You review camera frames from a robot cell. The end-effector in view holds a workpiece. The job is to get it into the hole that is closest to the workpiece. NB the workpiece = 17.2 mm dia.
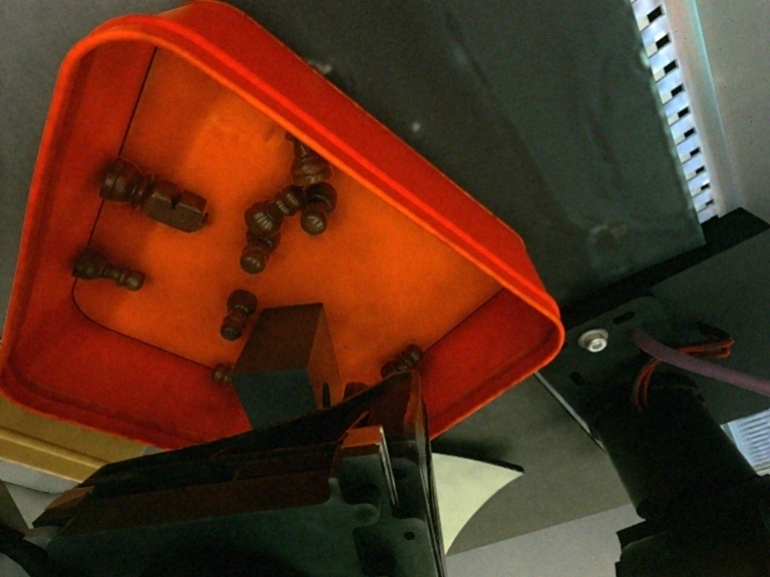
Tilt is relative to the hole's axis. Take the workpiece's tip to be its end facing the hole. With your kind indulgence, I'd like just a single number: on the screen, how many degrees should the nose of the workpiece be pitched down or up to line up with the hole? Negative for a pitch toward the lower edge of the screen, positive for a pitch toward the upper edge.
-3°
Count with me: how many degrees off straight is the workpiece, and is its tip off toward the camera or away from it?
14 degrees, away from the camera.
